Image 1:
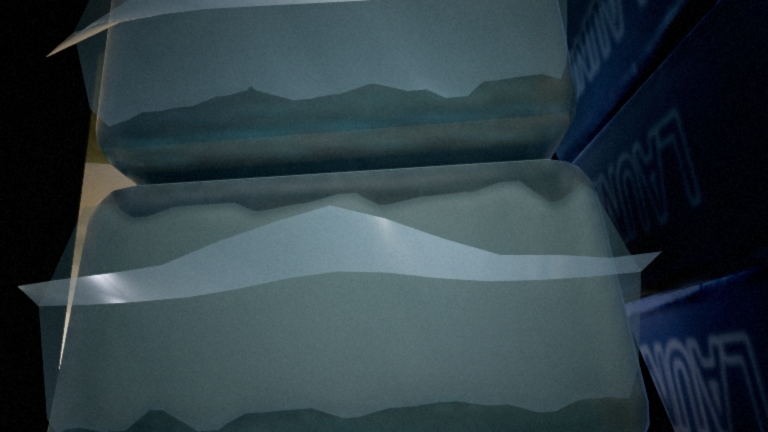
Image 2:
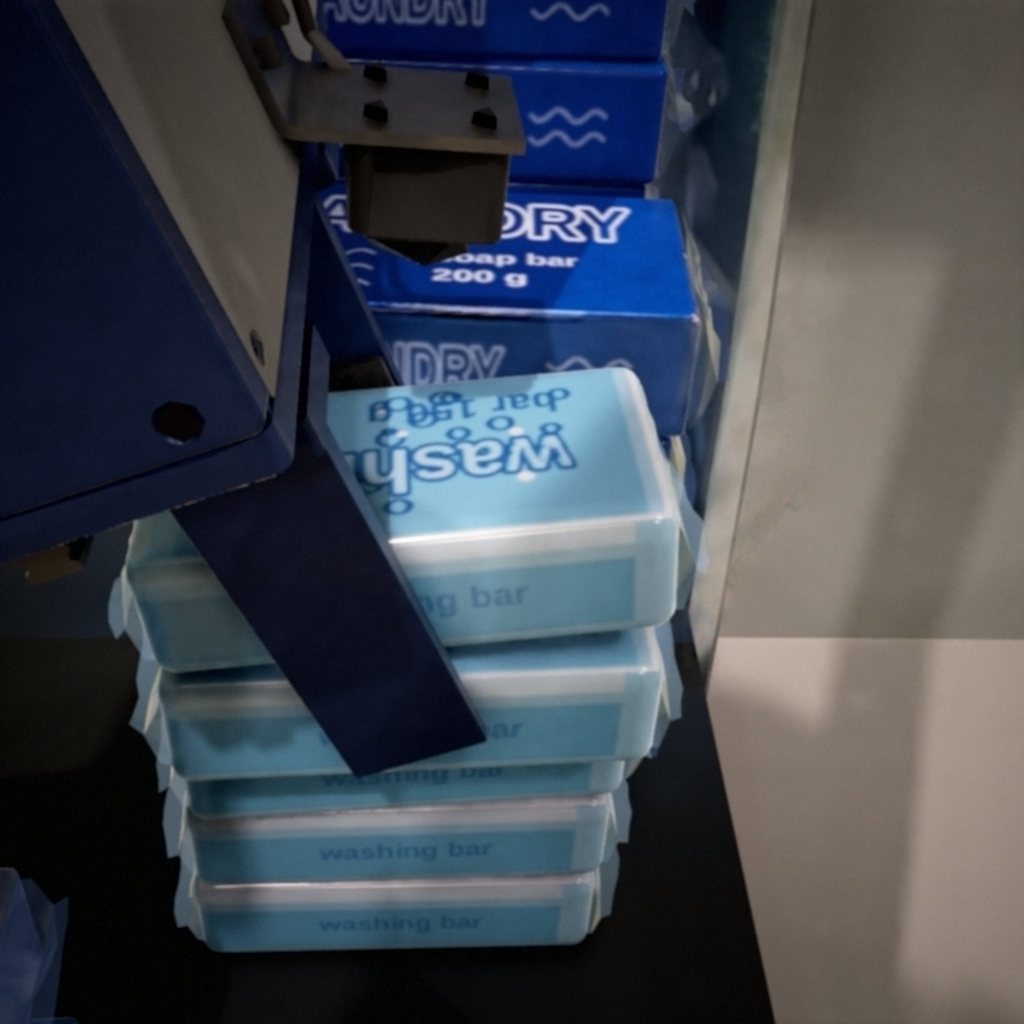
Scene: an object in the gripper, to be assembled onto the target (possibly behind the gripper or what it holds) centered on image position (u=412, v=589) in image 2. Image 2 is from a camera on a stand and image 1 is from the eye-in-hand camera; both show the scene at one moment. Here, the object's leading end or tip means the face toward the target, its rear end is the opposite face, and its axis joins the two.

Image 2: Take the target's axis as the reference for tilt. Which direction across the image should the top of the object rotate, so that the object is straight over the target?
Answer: Right
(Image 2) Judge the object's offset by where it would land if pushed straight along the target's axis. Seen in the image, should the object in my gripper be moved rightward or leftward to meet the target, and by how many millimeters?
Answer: Leftward, 1 mm
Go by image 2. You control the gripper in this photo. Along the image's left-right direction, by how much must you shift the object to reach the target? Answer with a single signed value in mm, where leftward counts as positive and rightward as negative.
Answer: +1 mm
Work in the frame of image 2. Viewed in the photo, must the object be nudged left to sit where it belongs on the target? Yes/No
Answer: Yes
